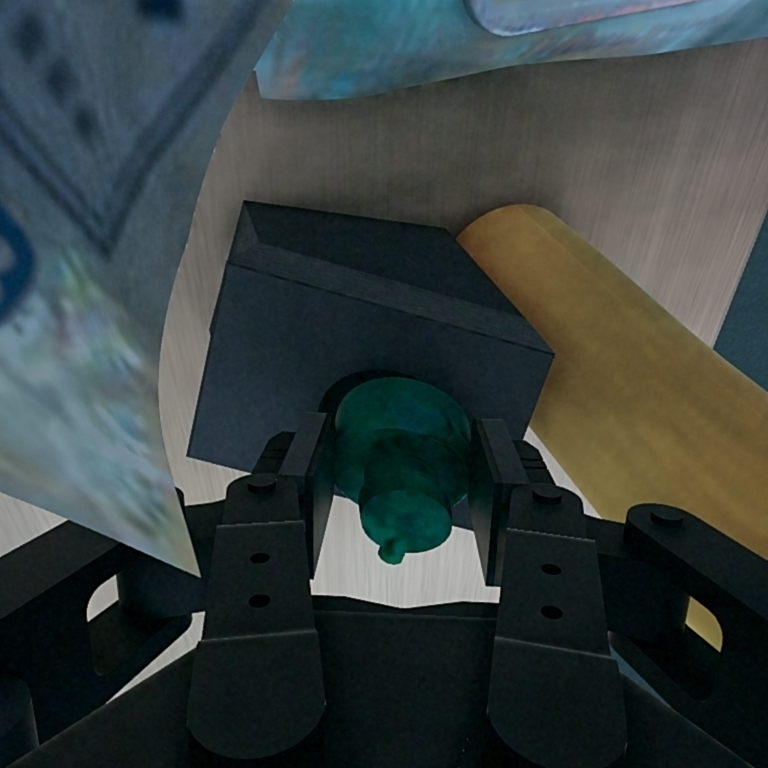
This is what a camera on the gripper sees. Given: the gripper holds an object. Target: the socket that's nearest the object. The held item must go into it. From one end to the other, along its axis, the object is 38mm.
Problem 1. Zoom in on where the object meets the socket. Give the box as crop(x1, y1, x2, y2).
crop(240, 270, 570, 600)
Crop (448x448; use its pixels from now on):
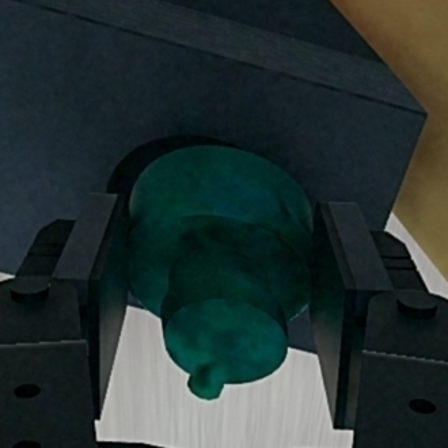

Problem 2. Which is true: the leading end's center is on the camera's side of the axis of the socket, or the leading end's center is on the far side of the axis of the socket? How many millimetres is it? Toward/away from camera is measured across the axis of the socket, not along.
Camera's side, 2.6 mm

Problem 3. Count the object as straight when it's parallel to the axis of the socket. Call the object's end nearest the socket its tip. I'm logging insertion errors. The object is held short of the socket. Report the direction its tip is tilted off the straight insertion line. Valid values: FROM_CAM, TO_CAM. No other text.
TO_CAM

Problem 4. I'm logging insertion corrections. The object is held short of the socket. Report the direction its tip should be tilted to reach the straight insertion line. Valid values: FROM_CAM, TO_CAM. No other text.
FROM_CAM

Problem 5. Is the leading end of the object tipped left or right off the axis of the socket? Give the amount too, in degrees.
Left, 1°

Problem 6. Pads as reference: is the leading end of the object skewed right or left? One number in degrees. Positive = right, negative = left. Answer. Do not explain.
-2

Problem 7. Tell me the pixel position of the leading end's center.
x=221, y=212

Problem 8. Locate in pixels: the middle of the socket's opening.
x=199, y=213

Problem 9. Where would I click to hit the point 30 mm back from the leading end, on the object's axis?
x=224, y=317

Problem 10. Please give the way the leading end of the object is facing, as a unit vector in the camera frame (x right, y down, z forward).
[0.01, -0.52, 0.86]

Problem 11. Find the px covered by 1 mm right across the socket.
5.0

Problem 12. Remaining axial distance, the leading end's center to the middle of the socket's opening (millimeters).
5.8 mm

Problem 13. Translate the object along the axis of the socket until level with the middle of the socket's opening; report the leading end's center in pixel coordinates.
x=220, y=201

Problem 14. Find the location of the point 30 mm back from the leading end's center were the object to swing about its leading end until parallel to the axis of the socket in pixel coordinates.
x=222, y=282

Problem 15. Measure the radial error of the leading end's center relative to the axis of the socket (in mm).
5.0 mm
